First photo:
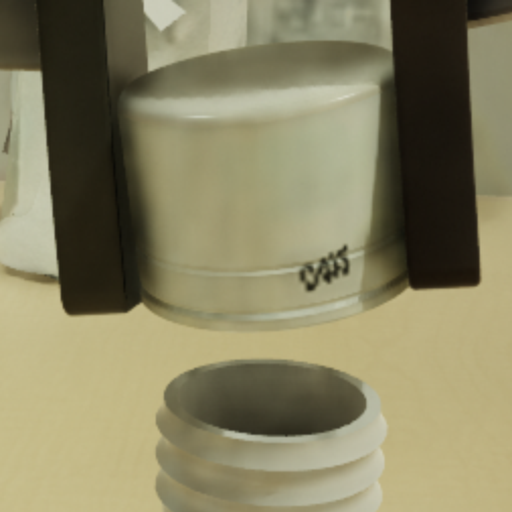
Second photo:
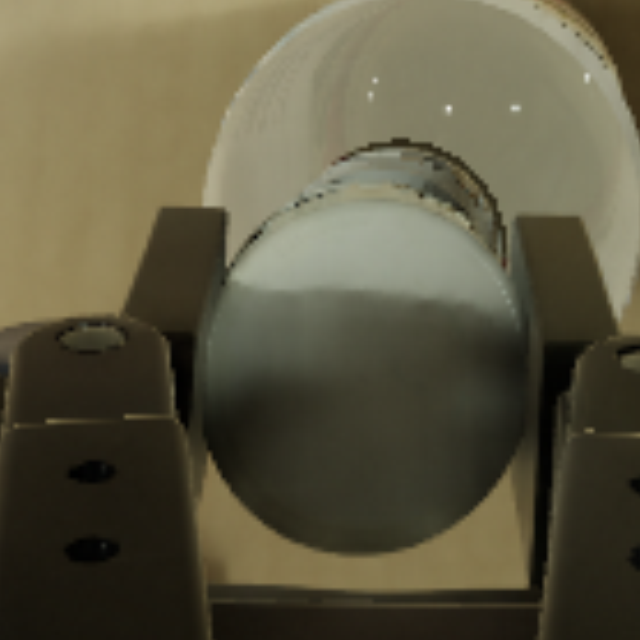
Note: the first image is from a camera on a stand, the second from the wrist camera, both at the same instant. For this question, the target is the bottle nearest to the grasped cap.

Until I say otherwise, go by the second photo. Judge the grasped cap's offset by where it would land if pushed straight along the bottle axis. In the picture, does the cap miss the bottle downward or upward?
It misses downward in the picture.
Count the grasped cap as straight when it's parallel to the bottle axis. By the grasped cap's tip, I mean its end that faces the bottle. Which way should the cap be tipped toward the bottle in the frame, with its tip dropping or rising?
rising
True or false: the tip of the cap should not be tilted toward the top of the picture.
False
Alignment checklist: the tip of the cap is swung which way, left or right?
left
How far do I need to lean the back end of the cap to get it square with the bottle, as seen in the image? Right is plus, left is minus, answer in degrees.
-7.5°
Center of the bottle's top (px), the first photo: [271, 397]
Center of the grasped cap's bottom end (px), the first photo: [277, 275]
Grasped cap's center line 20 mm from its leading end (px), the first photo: [260, 103]
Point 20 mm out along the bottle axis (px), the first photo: [278, 229]
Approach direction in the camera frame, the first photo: [0.01, 0.93, 0.36]
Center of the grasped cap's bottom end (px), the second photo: [364, 340]
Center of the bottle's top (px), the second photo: [379, 282]
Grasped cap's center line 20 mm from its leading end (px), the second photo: [366, 369]
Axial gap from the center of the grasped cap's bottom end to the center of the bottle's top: 13.7 mm
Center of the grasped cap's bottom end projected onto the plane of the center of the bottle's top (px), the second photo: [379, 313]
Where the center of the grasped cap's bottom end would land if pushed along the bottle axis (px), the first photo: [272, 386]
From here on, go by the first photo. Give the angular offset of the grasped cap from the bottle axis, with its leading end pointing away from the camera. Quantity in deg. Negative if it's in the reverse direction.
4.4
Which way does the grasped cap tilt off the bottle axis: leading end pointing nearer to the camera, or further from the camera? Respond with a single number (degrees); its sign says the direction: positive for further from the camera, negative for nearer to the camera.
4.4
